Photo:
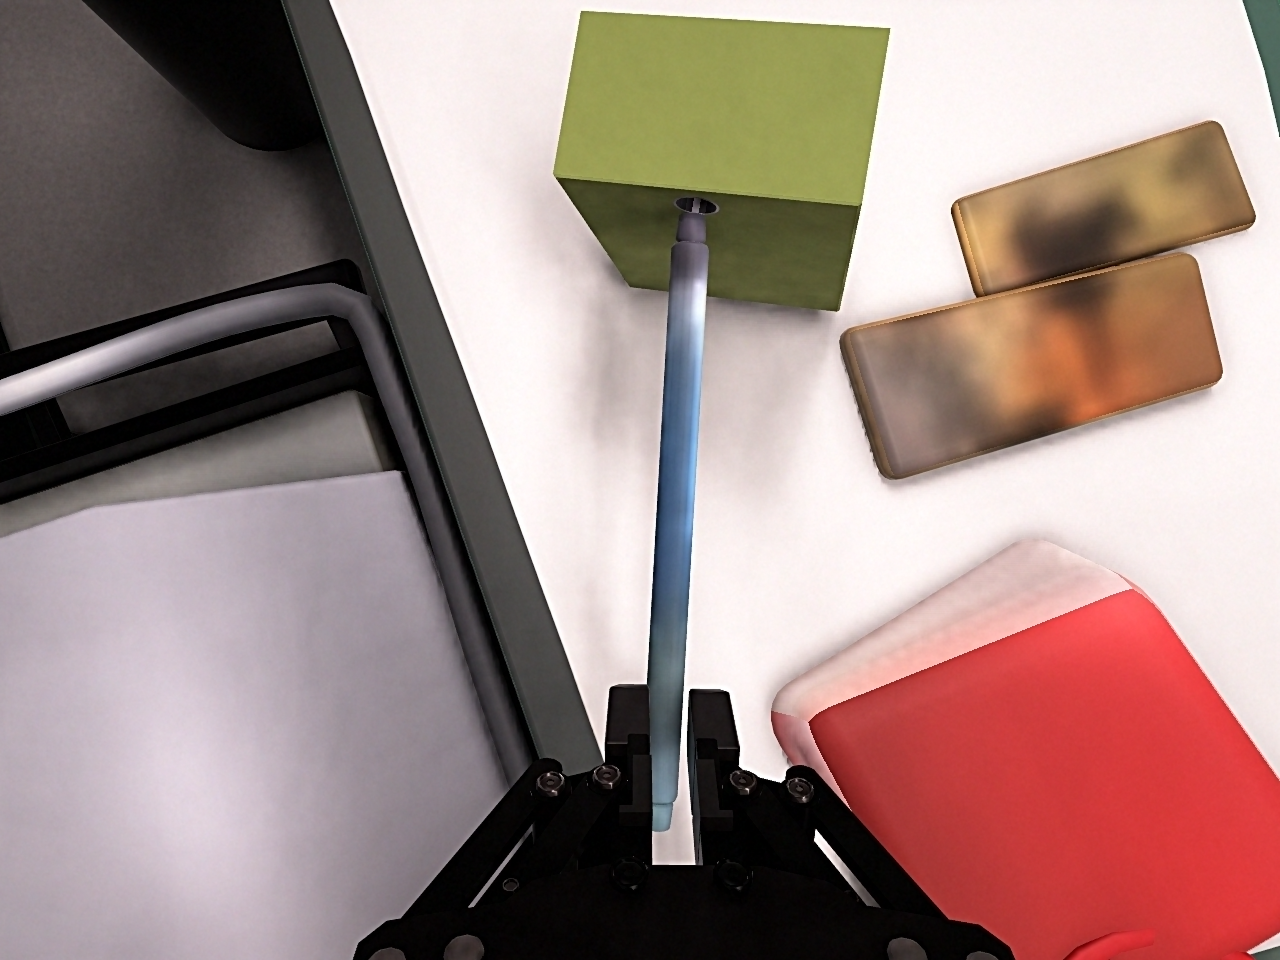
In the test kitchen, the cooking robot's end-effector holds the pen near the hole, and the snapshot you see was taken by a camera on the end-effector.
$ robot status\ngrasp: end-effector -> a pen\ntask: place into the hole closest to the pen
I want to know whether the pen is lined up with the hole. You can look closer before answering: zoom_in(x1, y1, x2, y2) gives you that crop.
zoom_in(600, 140, 820, 360)
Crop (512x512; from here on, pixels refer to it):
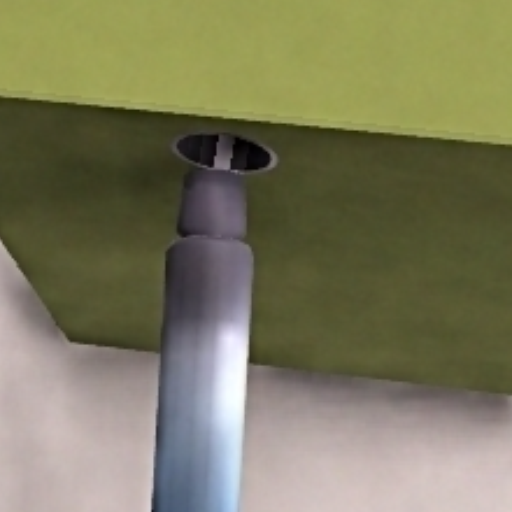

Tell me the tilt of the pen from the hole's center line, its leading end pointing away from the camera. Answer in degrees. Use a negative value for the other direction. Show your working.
Leading end at (214, 177)
20 mm back along its center line: (201, 396)
If it were straight, that would be at (178, 391)
The difference has a component of 2.9 px further from the camera
At about 2.56 px/mm, that's 2.9 / 2.56 = 1.1 mm
Its tail end leans asin(1.1 / 20) = 3° that way, so its leading end points nearer to the camera
Final answer: -3

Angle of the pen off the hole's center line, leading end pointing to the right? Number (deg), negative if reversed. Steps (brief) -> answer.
Leading end at (214, 177)
20 mm back along its center line: (201, 396)
If it were straight, that would be at (178, 391)
The difference has a component of 23.9 px to the right
At about 10.91 px/mm, that's 23.9 / 10.91 = 2.2 mm
Its tail end leans asin(2.2 / 20) = 6° that way, so its leading end points to the left
Final answer: -6

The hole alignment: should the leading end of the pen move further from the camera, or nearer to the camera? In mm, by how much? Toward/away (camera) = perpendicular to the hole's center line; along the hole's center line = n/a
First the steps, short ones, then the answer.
Leading end at (214, 177), hole at (223, 153)
Gap along the axis ≈ 2.3 mm
Pushed straight in, it lands at (218, 153)
Its miss has a component of 1.2 px further from the camera
Scale that way ≈ 3.91 px/mm
Offset = 1.2 / 3.91 = 0.3 mm
Final answer: 0.3 mm nearer

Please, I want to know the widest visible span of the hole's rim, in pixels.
95

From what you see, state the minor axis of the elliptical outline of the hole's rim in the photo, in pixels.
34

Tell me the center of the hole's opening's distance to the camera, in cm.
18.9 cm

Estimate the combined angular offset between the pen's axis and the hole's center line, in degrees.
7
